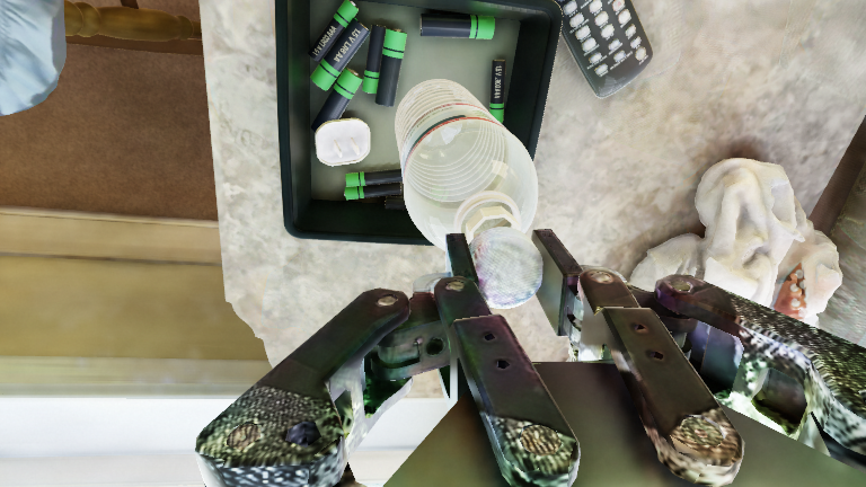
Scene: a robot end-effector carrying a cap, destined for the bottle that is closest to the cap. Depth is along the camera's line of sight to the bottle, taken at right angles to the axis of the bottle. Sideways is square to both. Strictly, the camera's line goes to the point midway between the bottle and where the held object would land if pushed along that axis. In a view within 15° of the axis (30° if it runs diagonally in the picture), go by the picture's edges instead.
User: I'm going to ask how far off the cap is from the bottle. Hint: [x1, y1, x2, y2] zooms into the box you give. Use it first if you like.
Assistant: [420, 190, 550, 320]
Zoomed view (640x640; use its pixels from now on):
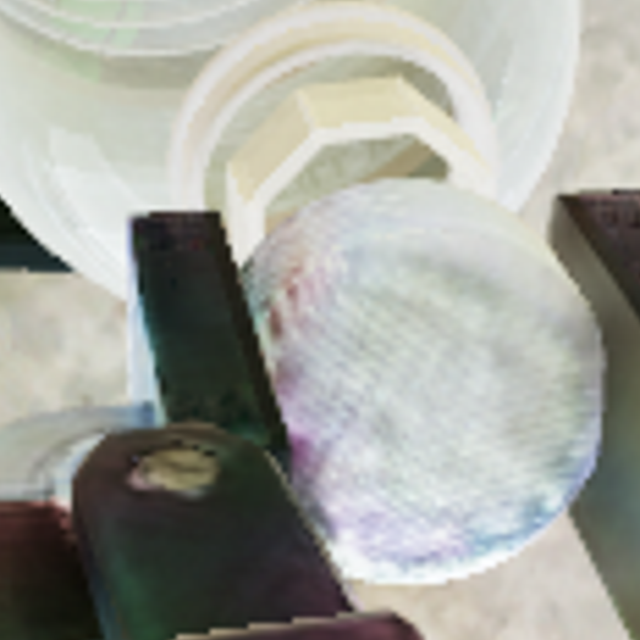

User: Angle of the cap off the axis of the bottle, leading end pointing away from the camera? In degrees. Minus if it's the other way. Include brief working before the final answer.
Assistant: If it were straight, the cap would be seen about 34° from end-on
It's seen about 25° from end-on
Its rear end leans 34 - 25 = 9° toward the camera, so its leading end points away from the camera
=> 9

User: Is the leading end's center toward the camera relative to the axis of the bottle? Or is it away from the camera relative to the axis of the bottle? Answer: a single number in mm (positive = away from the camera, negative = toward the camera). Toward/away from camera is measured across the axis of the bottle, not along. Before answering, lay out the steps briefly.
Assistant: Leading end at [393, 357], bottle at [369, 236]
Gap along the axis ≈ 20.0 mm
Pushed straight on, it lands at [332, 228]
Its miss has a component of 23.9 px toward the camera
Scale that way ≈ 10.85 px/mm
Offset = 23.9 / 10.85 = 2.2 mm
=> -2.2

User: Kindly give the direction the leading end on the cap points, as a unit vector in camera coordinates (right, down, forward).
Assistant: [-0.06, -0.33, 0.94]

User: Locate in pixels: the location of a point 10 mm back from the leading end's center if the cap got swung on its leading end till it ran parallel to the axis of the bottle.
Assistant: [428, 432]

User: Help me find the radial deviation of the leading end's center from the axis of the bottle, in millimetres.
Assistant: 3.2 mm
